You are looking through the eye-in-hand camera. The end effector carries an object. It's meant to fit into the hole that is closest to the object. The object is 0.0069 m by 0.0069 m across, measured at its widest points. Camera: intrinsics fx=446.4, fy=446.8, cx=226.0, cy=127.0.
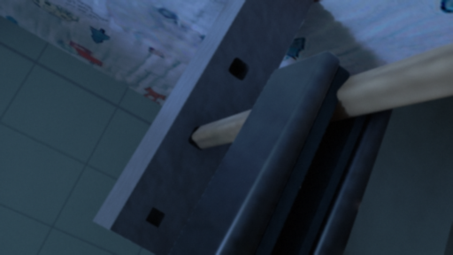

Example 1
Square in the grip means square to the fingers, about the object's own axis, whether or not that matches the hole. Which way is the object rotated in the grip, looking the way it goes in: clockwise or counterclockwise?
clockwise
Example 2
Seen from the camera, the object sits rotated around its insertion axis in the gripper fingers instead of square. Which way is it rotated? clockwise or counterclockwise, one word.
clockwise
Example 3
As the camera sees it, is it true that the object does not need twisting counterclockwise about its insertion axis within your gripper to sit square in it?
No
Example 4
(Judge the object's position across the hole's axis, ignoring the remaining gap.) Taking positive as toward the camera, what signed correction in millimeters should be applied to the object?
-3.6 mm
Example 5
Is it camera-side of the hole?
Yes.
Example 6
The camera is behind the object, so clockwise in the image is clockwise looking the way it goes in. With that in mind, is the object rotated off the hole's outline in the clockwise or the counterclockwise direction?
It's rotated off in the clockwise direction.
